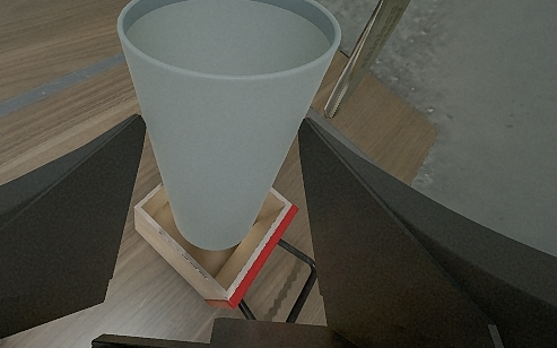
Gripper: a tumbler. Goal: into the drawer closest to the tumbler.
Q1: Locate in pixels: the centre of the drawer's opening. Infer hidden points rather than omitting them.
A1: (218, 205)
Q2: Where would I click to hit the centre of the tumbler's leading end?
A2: (214, 211)
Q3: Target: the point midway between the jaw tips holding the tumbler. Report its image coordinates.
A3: (219, 120)
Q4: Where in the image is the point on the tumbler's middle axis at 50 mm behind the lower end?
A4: (216, 180)
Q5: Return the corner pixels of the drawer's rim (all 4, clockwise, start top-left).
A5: (140, 206), (211, 140), (286, 204), (226, 291)
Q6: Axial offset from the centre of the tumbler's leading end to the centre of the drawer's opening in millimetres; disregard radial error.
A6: Can't tell exactly at this size: roughly 6 to 32 mm. A closer look would settle it.
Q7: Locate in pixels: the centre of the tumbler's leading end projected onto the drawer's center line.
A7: (221, 202)
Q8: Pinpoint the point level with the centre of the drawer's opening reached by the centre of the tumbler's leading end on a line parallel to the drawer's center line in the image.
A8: (210, 214)
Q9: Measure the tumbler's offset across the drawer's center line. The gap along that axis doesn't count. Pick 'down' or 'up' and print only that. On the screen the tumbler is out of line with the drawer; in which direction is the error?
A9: down
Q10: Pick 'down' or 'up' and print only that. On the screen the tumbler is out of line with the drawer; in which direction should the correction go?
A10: up
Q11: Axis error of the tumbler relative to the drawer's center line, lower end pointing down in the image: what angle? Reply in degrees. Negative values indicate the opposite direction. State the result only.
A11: 11
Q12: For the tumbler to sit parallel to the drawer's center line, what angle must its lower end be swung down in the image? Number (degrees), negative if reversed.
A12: -11
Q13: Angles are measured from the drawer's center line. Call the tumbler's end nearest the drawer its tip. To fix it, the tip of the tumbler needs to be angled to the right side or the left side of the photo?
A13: It needs to be angled to the left side.
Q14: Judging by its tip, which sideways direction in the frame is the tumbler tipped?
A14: Right
